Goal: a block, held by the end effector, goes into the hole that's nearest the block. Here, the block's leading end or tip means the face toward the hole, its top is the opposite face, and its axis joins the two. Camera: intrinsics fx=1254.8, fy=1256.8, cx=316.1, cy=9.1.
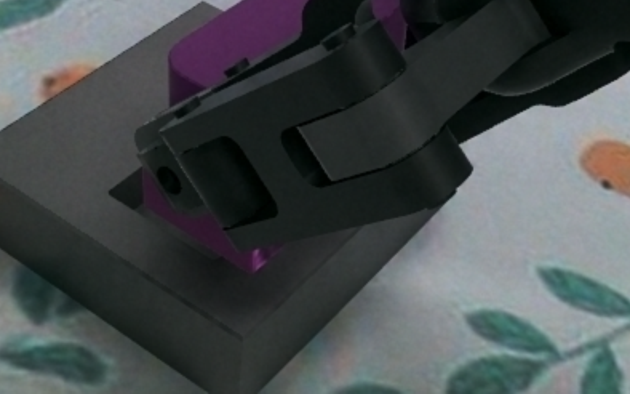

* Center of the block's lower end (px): (287, 164)
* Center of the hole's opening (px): (246, 156)
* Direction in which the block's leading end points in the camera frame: [-0.05, 0.82, 0.57]
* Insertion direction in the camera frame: [-0.08, 0.82, 0.57]
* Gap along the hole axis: 17 mm
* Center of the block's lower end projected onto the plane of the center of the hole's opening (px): (282, 216)
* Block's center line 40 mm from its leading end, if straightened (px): (299, 25)
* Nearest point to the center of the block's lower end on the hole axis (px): (249, 104)

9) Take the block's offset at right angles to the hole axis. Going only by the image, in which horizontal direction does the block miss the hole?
Rightward

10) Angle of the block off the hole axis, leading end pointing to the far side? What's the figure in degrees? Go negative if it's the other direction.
0

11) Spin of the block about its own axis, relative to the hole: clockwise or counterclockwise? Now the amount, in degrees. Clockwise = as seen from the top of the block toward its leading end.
Clockwise, 2°

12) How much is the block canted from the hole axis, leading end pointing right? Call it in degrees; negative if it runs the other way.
1

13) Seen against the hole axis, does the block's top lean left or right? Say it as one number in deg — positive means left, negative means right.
1

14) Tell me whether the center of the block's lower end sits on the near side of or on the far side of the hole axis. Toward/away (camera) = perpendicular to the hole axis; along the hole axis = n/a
Near side

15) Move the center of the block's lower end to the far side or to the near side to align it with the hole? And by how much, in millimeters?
Far side, 21 mm
